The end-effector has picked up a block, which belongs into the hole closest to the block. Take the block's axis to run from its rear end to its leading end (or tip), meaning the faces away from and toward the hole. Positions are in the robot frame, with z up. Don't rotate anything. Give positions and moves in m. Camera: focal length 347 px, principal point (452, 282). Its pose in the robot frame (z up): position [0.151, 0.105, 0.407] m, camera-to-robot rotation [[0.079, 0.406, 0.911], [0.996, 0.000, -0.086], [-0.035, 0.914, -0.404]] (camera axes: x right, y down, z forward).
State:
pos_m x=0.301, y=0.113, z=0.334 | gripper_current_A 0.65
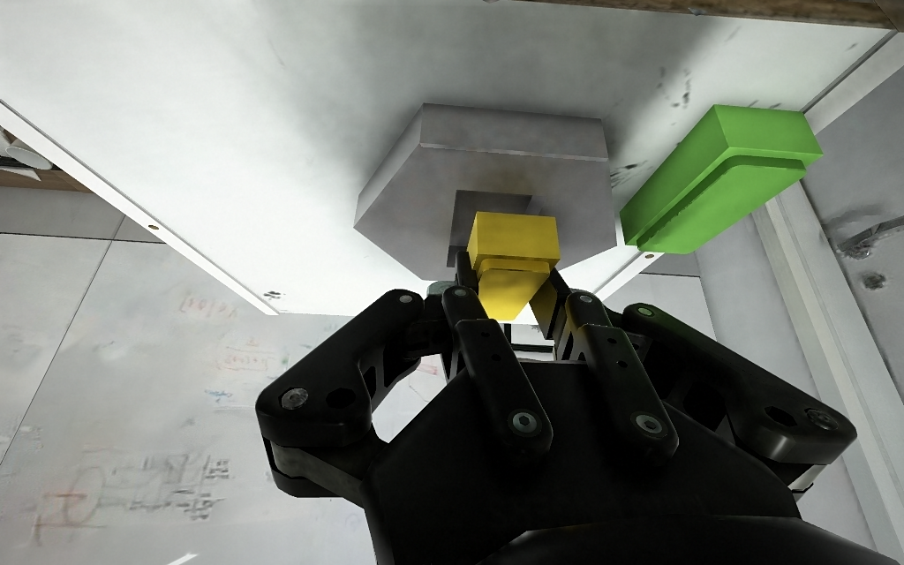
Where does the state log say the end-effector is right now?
x=0.301, y=0.113, z=0.334
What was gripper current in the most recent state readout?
0.65 A
